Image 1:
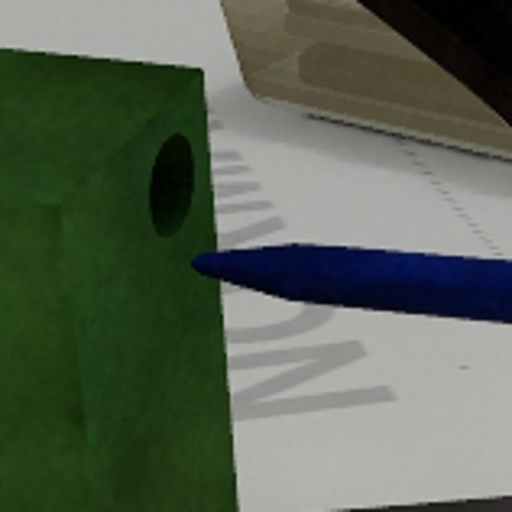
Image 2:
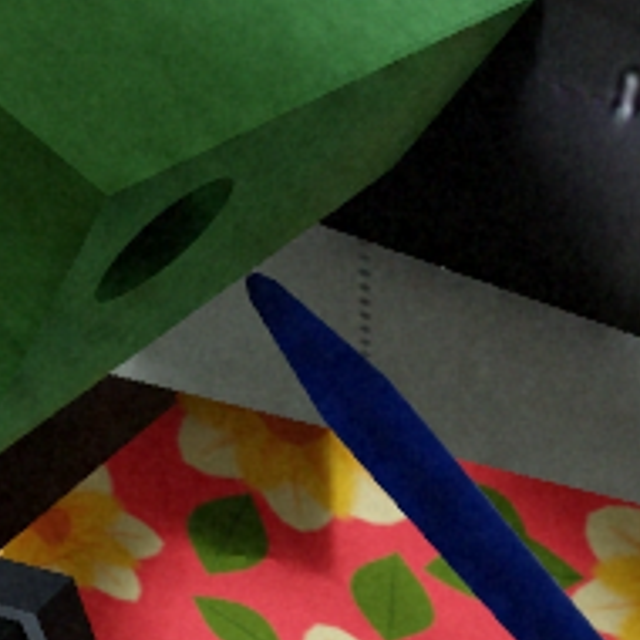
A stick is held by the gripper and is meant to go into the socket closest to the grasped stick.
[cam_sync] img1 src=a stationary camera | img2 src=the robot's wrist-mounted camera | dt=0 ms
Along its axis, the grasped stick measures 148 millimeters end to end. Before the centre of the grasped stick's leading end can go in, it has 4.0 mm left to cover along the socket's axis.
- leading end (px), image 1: (193, 263)
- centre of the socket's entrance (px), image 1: (172, 185)
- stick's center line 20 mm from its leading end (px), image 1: (356, 277)
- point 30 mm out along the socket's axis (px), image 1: (434, 218)
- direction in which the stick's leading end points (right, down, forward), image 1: [-0.83, -0.09, 0.54]
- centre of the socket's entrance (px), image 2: (167, 239)
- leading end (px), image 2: (250, 275)
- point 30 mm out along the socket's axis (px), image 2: (496, 518)
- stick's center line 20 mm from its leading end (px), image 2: (412, 466)
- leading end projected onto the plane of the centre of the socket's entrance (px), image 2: (207, 237)
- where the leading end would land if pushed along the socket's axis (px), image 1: (160, 258)

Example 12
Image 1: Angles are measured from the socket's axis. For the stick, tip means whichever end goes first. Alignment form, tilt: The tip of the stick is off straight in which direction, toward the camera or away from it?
The tip is off straight by 9° away from the camera.

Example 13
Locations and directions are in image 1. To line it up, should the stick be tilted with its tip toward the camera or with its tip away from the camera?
Tilt it 9° with its tip toward the camera.

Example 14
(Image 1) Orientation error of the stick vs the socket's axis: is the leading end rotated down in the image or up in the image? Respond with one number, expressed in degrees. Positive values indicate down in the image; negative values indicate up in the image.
3

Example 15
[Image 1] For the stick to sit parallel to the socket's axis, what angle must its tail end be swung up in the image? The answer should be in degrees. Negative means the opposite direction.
-3

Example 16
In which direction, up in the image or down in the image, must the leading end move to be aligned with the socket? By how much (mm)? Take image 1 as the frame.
8.0 mm up

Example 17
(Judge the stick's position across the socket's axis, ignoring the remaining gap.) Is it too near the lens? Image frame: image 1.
Yes

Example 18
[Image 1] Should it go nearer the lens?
No
